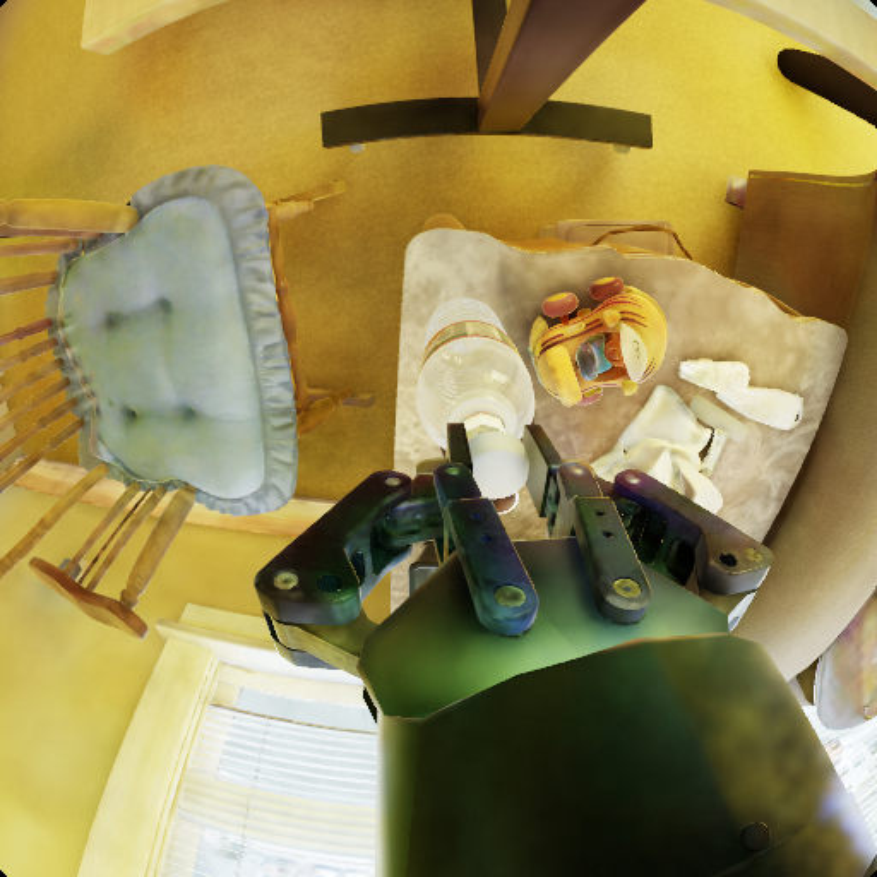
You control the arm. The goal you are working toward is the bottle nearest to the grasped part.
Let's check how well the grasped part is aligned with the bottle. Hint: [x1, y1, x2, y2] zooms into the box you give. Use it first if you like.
[390, 360, 570, 540]
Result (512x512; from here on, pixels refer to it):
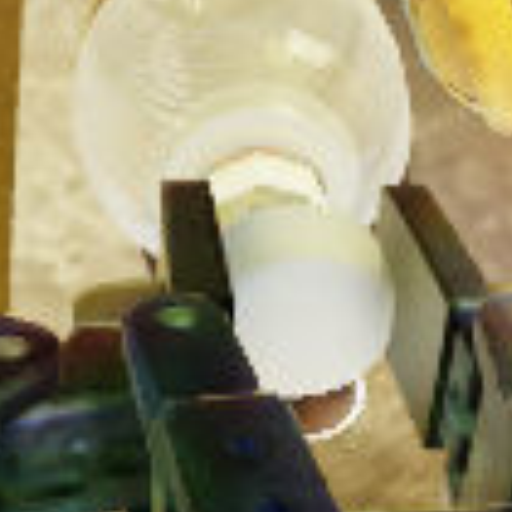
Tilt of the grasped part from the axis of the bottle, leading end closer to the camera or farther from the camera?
Closer
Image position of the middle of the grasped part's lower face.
(290, 282)
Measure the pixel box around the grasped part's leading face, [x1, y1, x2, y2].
[194, 202, 386, 355]
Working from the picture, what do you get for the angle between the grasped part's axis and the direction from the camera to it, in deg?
39
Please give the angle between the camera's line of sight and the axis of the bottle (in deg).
31
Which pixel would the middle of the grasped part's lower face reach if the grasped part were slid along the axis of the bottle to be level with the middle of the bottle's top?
(282, 237)
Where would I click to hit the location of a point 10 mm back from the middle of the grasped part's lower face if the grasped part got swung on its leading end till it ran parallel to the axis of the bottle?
(298, 320)
